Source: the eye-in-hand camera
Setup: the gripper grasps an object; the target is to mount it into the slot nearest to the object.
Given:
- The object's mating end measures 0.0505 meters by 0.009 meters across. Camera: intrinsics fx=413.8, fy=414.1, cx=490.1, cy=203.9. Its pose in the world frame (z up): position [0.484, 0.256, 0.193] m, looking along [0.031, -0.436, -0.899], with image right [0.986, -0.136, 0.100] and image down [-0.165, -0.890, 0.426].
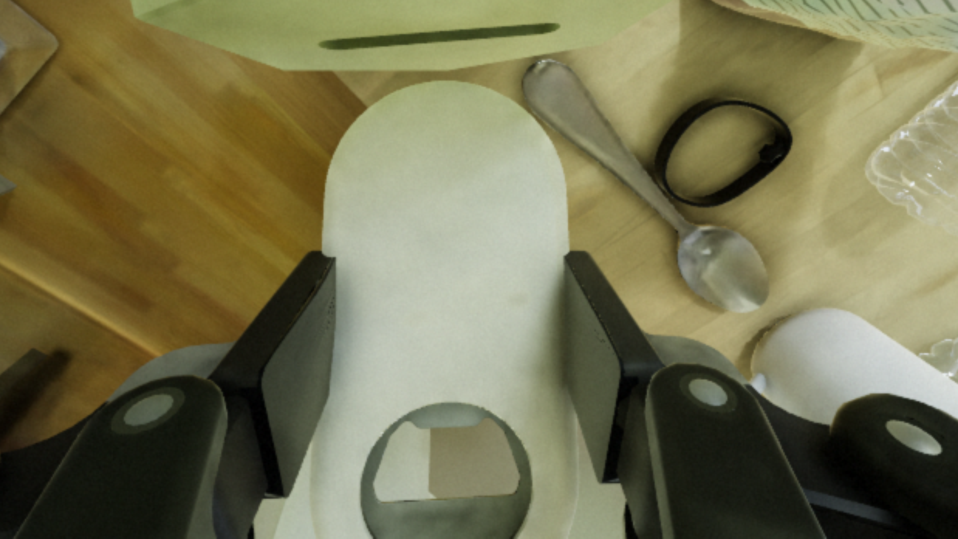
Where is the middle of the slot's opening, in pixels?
[441, 36]
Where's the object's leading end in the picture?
[448, 83]
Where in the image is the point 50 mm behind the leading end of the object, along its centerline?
[448, 316]
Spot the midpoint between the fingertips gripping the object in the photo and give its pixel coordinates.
[451, 285]
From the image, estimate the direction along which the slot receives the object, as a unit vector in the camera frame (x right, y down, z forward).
[-0.09, -0.98, -0.18]
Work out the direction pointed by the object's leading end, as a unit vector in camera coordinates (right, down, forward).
[-0.02, -0.98, 0.18]
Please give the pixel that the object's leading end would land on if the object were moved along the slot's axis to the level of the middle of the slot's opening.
[444, 37]
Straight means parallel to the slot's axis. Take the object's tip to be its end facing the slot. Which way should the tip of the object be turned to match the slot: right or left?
Left
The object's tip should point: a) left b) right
a
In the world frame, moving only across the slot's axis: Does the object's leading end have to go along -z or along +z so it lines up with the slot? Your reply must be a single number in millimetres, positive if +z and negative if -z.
0.6
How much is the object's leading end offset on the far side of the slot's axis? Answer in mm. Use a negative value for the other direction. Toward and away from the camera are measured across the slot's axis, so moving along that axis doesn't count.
0.6
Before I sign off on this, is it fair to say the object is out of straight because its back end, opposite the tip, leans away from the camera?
No
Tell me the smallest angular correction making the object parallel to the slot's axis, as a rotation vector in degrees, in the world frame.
[20, 0, 5]
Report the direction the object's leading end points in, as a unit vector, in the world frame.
[0.15, 0.80, -0.58]
